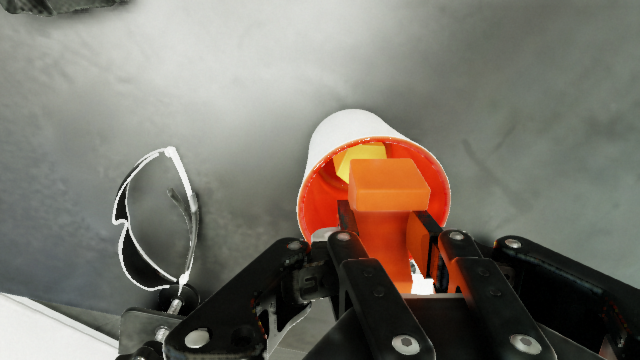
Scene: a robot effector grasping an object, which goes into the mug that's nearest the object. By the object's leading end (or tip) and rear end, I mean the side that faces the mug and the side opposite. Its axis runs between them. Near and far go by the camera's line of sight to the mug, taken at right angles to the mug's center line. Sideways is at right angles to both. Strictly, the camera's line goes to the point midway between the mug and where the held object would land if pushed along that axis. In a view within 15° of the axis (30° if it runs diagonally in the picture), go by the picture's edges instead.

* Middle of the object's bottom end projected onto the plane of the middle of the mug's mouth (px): x=368, y=194
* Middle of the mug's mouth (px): x=374, y=210
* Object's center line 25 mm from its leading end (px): x=385, y=242
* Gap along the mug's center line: 20.1 mm
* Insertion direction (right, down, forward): [-0.04, -0.40, 0.92]
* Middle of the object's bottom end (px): x=375, y=211
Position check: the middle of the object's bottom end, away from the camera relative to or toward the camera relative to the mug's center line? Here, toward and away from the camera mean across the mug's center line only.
Toward
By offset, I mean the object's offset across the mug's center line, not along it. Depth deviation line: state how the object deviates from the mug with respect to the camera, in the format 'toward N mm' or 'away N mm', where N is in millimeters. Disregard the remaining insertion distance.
toward 11.6 mm
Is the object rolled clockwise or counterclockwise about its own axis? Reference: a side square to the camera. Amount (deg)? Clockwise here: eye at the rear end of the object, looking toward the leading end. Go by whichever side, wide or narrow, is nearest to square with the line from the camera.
Clockwise, 19°
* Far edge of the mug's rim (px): x=395, y=264
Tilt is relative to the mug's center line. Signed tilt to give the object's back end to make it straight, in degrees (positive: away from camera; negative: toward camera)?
-5°
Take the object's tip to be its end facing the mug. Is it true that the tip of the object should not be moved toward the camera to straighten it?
Yes
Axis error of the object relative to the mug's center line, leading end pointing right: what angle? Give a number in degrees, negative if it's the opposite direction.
3
